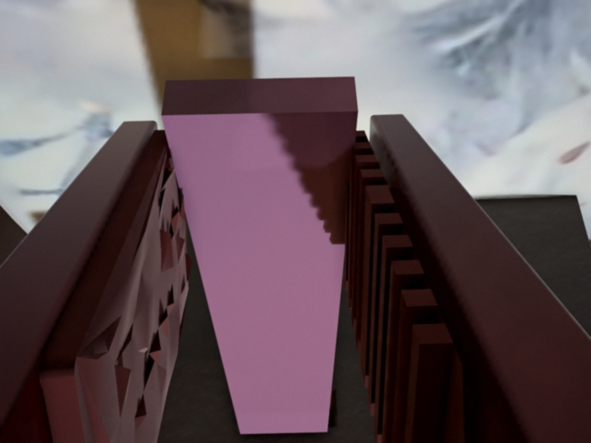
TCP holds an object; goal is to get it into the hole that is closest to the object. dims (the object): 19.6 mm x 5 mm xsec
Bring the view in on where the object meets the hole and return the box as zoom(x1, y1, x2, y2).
zoom(160, 213, 390, 443)
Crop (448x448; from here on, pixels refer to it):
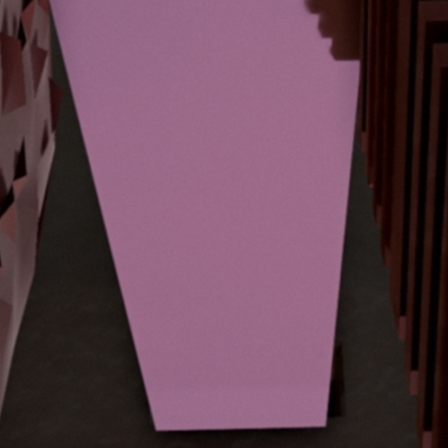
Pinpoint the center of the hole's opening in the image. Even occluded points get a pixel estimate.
[247, 382]
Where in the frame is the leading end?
[240, 406]
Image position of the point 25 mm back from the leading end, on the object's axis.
[234, 326]
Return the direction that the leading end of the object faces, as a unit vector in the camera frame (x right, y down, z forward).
[0.01, 0.57, 0.82]
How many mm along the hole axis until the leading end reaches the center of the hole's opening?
Unclear from nearly end-on: probably 0 to 10 mm. A side view would settle it.
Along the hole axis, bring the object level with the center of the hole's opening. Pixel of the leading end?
[241, 415]
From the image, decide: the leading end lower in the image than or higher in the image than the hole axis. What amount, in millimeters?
4 mm lower
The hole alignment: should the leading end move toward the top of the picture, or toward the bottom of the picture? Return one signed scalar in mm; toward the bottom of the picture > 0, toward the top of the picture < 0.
-4
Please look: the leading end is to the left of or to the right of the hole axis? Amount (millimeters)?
1 mm left
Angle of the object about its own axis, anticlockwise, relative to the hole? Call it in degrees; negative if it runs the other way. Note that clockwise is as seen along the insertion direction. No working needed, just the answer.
-1.0
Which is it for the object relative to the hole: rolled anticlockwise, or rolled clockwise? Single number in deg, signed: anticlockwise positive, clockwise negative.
-1.0
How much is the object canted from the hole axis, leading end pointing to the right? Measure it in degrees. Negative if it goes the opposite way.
0.6
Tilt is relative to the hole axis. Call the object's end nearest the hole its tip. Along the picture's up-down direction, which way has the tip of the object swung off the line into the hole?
Downward
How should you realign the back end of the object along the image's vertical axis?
Tilt it down
